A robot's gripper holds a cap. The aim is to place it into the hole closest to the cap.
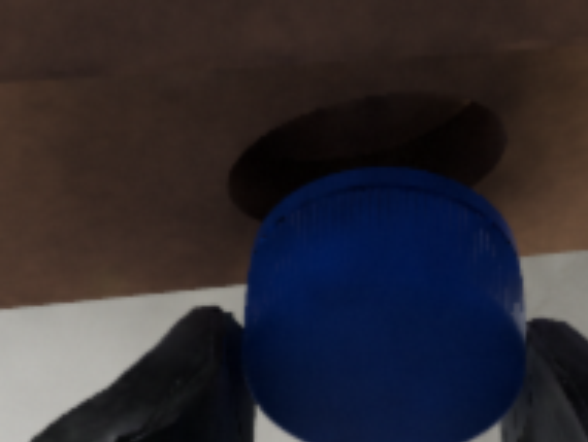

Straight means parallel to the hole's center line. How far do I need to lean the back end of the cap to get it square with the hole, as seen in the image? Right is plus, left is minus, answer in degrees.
8°
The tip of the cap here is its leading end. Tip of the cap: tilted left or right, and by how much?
Right by 8°
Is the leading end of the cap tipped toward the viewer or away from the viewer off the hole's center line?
Away
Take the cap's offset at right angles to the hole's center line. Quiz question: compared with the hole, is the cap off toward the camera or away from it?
Away from it
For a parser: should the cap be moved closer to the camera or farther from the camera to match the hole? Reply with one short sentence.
It should be moved closer to the camera.
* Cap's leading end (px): [384, 269]
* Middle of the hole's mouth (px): [368, 168]
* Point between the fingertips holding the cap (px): [384, 284]
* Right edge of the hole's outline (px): [507, 138]
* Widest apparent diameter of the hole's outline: 284 px
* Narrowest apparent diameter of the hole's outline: 127 px
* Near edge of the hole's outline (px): [353, 99]
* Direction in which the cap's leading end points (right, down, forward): [0.02, -0.68, 0.73]
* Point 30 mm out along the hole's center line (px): [425, 438]
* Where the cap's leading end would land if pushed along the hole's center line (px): [369, 196]
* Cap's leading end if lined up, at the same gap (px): [383, 243]
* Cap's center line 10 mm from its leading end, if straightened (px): [402, 355]
